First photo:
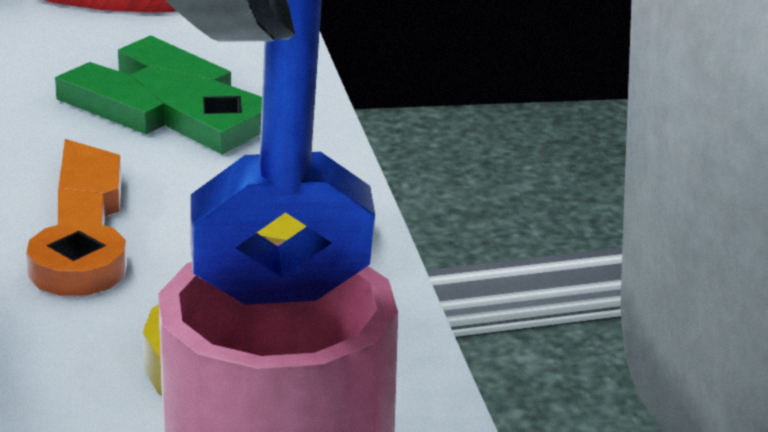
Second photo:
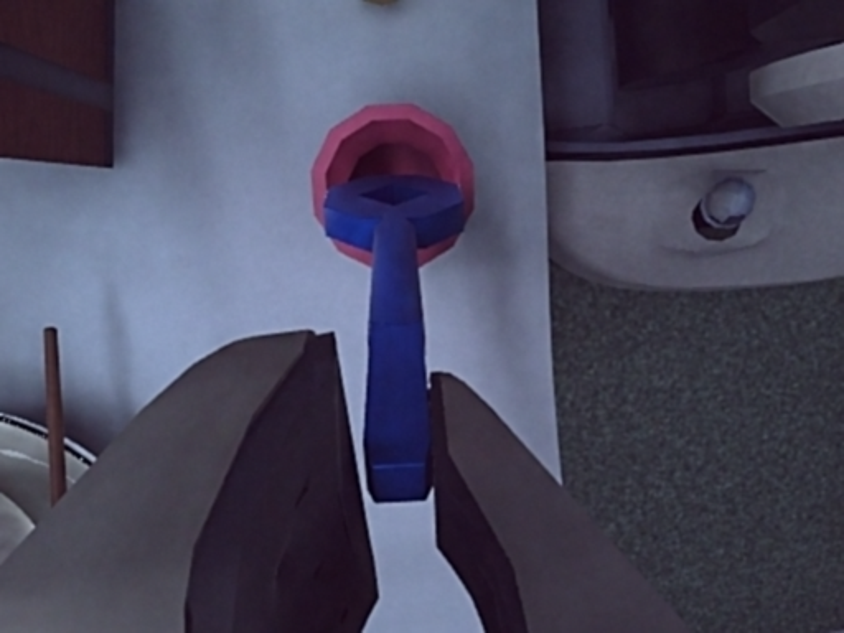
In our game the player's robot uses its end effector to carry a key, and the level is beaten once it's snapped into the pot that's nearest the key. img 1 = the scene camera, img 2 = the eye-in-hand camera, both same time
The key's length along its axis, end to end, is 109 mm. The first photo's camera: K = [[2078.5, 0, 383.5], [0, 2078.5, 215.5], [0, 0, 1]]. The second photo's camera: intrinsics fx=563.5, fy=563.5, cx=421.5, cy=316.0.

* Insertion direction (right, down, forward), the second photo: [-0.04, -0.21, 0.98]
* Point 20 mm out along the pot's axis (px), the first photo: (277, 213)
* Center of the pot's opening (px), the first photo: (278, 301)

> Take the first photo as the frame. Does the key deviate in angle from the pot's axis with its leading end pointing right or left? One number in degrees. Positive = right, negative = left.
-2.1

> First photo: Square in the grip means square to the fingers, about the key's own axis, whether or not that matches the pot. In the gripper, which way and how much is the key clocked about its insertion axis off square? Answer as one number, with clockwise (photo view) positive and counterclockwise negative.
1.6°
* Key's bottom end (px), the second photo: (393, 189)
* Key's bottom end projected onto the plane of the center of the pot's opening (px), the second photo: (394, 189)
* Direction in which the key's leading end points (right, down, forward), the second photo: [-0.05, -0.50, 0.86]
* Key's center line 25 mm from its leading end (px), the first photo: (283, 201)
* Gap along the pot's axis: 0.31 cm
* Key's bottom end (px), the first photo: (278, 288)

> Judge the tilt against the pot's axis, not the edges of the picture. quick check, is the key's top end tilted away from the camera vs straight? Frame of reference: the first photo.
no

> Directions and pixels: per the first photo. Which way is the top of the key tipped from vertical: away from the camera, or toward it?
toward
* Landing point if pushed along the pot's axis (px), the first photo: (278, 301)
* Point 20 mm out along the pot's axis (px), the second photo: (392, 188)
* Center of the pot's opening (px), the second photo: (393, 189)

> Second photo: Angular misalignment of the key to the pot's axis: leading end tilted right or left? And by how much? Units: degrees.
0.8 degrees left
